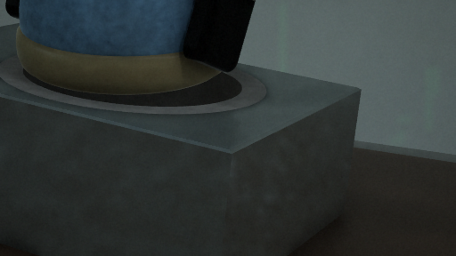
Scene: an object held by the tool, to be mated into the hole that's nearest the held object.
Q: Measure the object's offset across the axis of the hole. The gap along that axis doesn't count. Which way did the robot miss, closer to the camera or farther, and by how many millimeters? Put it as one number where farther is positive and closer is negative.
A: +2.3 mm
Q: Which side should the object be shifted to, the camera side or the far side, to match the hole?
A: The camera side, 2.3 mm.
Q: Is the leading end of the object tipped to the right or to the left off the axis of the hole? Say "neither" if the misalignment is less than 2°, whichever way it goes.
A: right
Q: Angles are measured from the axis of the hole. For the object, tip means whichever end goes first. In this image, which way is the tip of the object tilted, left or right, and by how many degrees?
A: Right, 5 degrees
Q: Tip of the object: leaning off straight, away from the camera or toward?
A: Away
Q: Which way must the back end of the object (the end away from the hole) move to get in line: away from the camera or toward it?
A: Away from the camera
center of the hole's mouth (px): [133, 77]
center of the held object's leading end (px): [125, 62]
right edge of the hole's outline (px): [241, 86]
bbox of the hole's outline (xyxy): [23, 52, 242, 106]
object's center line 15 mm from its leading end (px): [124, 14]
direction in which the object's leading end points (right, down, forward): [-0.03, 0.93, 0.37]
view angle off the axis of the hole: 77°
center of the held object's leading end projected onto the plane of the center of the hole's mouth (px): [124, 74]
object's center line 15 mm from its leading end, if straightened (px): [128, 13]
